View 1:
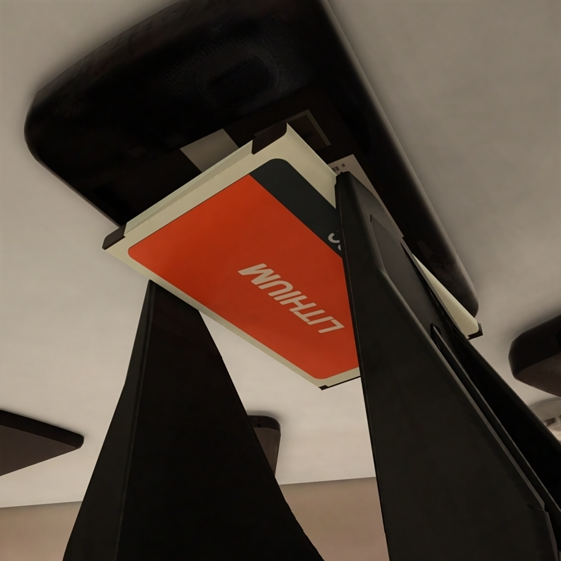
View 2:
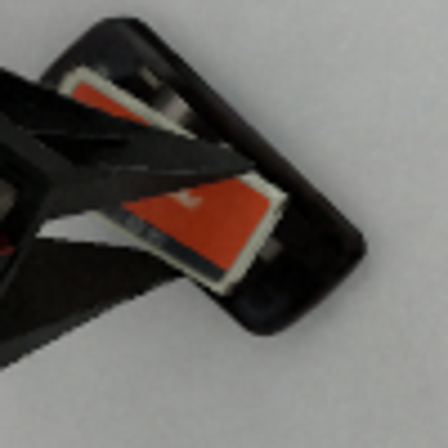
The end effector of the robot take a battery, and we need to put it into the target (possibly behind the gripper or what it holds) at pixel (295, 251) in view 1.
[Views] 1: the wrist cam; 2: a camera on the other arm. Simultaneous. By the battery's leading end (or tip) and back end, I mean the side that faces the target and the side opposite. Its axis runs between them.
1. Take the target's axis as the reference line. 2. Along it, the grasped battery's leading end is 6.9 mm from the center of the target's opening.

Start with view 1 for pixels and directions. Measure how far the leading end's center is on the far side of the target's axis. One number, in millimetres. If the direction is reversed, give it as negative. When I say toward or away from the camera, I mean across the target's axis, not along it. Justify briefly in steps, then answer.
View 1: leading end at x=307, y=283, target at x=295, y=251
View 2: leading end at x=157, y=181, target at x=185, y=186
Let g be the gap along the axis, d the offset away from view 1's camera, and s the offset to the right in view 1
s ≈ 2.7 mm
In view 1 it looks 8.4 mm out along the axis: 0.8 g + 0.6 d - 0.01 s = 8.4
In view 2 it looks -4.8 mm across the axis (down is positive): -1.0 d - 0.02 s = -4.8
Solving: g = 7.0 mm, d = 4.7 mm
Answer: 4.7
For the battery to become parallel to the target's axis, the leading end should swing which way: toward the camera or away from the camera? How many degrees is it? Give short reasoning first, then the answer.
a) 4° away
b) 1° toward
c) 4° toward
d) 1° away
Leading end at x=307, y=283
10 mm back along its center line: x=307, y=315
If it were straight, that would be at x=310, y=317
The difference has a component of 1.5 px toward the camera
At about 2.05 px/mm, that's 1.5 / 2.05 = 0.7 mm
Its back end leans asin(0.7 / 10) = 4° that way, so its leading end points away from the camera
Answer: c
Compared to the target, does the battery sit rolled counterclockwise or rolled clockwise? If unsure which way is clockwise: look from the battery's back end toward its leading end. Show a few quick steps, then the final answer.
Across its leading end, its midline runs from x=230, y=319 to x=401, y=240
Matched to the target, that would run from x=219, y=311 to x=410, y=251
So it's rolled about 10° counterclockwise
Answer: counterclockwise
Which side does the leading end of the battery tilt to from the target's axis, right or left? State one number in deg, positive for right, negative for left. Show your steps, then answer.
Leading end at x=307, y=283
10 mm back along its center line: x=307, y=315
If it were straight, that would be at x=310, y=317
The difference has a component of 2.1 px left
At about 4.03 px/mm, that's 2.1 / 4.03 = 0.5 mm
Its back end leans asin(0.5 / 10) = 3° that way, so its leading end points right
Answer: 3
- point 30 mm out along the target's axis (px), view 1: x=301, y=356
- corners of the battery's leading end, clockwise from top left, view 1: x=104, y=237, x=285, y=118, x=480, y=323, x=321, y=380
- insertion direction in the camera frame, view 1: [-0.03, -0.83, 0.56]
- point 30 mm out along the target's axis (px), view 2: x=110, y=206
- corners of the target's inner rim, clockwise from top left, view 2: x=139, y=58, x=313, y=225, x=228, y=306, x=56, y=146
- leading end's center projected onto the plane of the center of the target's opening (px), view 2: x=174, y=176
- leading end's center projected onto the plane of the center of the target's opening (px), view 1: x=306, y=262
